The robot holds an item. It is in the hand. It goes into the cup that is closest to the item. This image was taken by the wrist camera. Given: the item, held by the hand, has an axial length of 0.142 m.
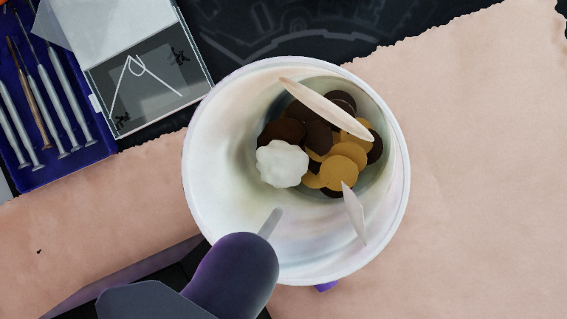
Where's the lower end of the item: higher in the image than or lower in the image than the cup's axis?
lower

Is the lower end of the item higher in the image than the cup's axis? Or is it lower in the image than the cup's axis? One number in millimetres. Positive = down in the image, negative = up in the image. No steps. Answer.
10.1

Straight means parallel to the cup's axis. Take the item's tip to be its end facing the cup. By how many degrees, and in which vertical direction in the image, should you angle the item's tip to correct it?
2° down

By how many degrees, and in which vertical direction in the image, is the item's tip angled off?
2° up
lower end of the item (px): [281, 207]
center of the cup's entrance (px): [290, 175]
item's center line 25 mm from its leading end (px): [267, 228]
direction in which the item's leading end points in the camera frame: [0.18, -0.21, 0.96]
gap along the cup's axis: 11.7 mm
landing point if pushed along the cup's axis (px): [287, 199]
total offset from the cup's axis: 10.2 mm
